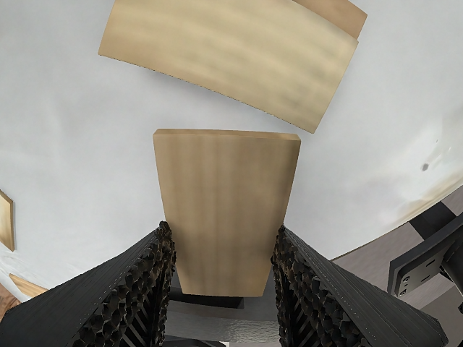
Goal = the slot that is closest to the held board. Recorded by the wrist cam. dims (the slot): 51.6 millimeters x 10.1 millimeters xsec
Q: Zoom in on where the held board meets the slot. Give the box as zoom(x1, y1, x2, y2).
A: zoom(110, 67, 390, 347)
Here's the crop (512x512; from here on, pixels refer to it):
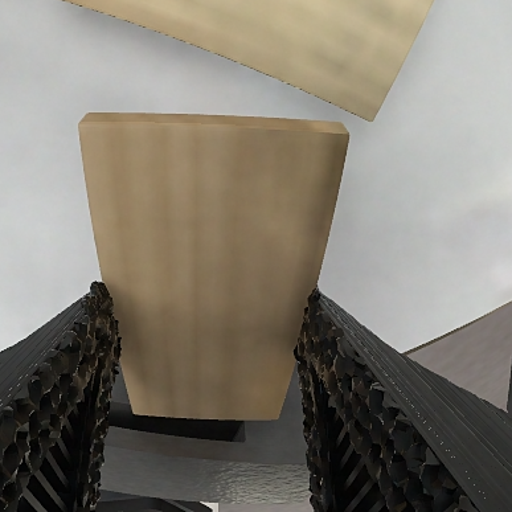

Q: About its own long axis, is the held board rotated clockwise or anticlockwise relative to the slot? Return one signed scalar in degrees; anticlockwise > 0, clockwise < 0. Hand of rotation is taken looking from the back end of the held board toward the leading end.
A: -1

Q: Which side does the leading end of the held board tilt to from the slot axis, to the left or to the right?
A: right

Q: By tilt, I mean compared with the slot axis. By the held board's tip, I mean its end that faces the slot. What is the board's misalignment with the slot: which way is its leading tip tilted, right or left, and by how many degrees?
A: Right, 10 degrees

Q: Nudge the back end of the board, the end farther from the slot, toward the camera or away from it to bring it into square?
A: Away from it

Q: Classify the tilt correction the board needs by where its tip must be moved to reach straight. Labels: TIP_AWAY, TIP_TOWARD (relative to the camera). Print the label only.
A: TIP_TOWARD

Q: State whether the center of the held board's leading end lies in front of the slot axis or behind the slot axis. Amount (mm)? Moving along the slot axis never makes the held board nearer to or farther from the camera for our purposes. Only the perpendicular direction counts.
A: behind, 2.8 mm

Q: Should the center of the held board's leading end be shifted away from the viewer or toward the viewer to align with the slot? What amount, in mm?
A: toward, 2.8 mm
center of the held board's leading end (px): (205, 412)
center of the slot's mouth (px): (171, 423)
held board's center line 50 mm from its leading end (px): (208, 314)
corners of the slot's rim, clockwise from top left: (98, 398), (244, 418), (245, 442), (93, 422)
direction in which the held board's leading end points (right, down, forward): [-0.04, 0.85, 0.53]
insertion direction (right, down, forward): [-0.23, 0.86, 0.45]
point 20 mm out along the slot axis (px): (180, 391)
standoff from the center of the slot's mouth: 9.4 mm
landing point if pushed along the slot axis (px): (200, 425)
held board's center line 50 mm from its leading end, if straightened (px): (246, 307)
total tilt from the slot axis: 12 deg
